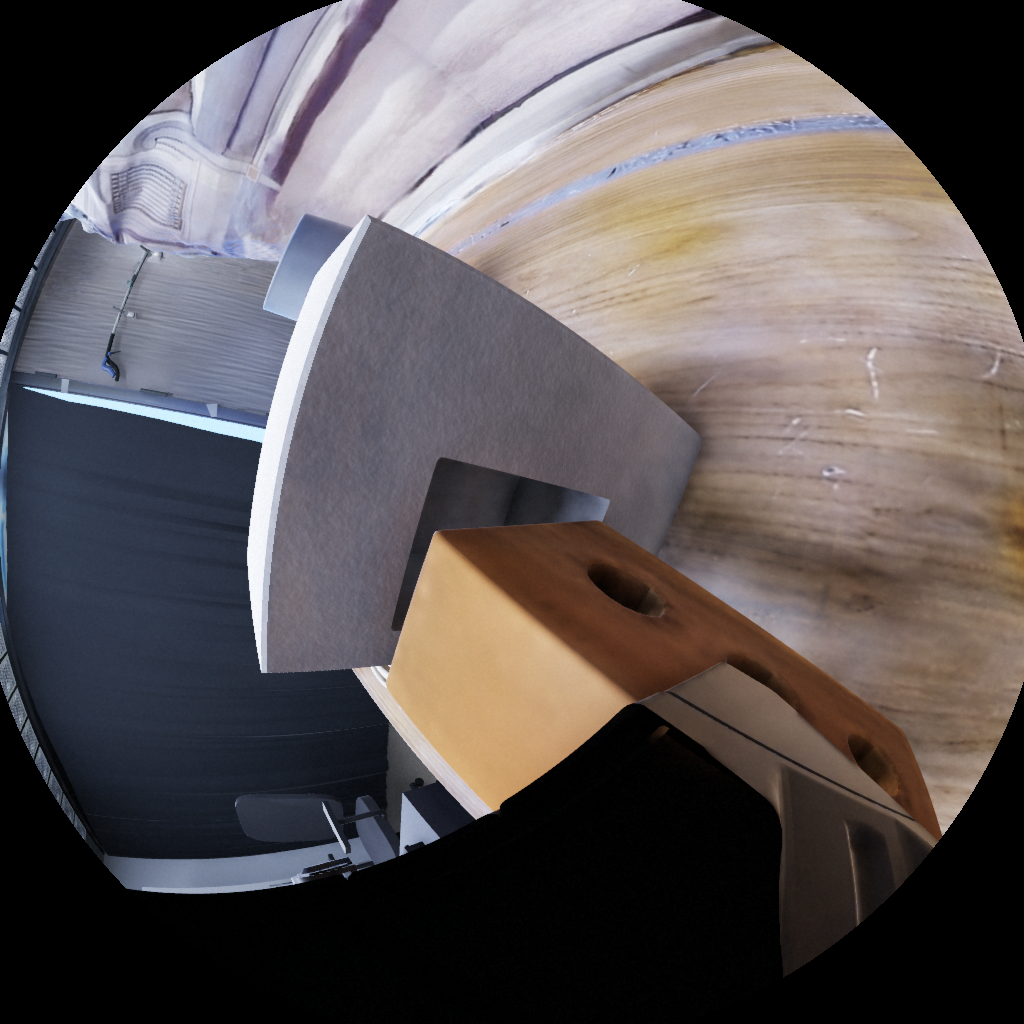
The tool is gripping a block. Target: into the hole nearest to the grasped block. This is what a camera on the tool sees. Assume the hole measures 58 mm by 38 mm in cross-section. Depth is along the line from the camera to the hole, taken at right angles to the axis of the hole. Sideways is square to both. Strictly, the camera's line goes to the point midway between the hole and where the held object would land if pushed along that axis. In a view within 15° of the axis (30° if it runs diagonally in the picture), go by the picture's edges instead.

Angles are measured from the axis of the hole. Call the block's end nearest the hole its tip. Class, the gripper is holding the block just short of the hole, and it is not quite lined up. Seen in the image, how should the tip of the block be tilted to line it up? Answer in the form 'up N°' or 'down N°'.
down 2°
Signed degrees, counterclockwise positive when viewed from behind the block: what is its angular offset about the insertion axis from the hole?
+3
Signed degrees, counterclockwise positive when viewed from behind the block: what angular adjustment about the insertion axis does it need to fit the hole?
-3
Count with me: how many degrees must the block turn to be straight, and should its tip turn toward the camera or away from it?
13 degrees, away from the camera.
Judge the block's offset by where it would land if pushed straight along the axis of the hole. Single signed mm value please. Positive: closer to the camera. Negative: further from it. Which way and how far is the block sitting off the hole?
7.0
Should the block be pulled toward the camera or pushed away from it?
pushed
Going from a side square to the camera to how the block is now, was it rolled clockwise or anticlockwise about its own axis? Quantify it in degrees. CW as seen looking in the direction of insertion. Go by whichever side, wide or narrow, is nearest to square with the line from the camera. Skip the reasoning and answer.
33 deg anticlockwise
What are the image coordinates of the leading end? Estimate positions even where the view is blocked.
x=506, y=591
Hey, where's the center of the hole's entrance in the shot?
x=518, y=556
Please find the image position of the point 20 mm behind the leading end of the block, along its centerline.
x=579, y=652
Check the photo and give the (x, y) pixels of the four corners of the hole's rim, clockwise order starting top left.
x=438, y=456, x=610, y=499, x=563, y=613, x=390, y=631
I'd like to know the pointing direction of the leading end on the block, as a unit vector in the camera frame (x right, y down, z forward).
[-0.69, -0.49, 0.54]
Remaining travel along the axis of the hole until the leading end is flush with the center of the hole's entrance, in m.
0.0092 m
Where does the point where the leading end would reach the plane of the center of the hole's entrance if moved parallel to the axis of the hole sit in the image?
x=481, y=570
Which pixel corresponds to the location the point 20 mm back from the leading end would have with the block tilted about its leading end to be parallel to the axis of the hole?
x=574, y=646
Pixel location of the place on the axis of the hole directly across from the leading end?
x=543, y=575
